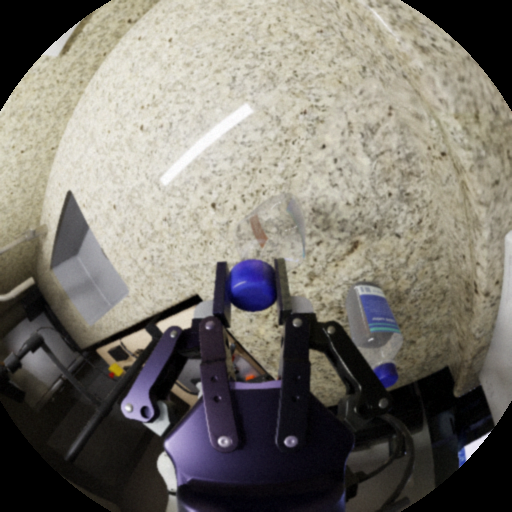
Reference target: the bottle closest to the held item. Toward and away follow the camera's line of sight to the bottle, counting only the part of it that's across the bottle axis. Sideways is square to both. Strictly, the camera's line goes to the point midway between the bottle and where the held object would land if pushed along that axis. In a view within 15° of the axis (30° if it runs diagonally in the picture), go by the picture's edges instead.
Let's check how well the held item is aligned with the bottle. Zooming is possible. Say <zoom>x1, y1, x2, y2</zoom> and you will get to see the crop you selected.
<zoom>210, 220, 310, 320</zoom>
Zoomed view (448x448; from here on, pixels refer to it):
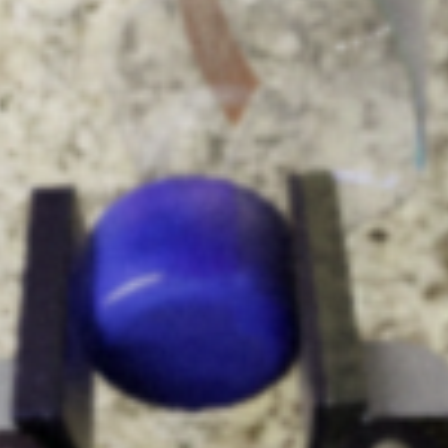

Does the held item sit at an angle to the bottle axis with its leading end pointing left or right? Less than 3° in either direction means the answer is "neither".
left

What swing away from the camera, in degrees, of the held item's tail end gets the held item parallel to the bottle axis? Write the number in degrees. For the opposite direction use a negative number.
-7

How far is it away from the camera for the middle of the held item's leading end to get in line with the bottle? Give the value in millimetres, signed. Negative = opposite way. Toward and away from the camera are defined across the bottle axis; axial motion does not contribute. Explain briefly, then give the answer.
Leading end at (192,255), bottle at (228,181)
Gap along the axis ≈ 25.9 mm
Pushed straight on, it lands at (229,178)
Its miss has a component of 2.3 px toward the camera
Scale that way ≈ 5.13 px/mm
Offset = 2.3 / 5.13 = 0.4 mm
So: +0.4
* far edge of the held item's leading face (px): (156,319)
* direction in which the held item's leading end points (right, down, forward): [-0.02, -0.62, 0.78]
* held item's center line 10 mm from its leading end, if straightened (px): (174,291)
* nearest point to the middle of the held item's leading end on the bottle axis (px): (191,257)
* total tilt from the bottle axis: 20°
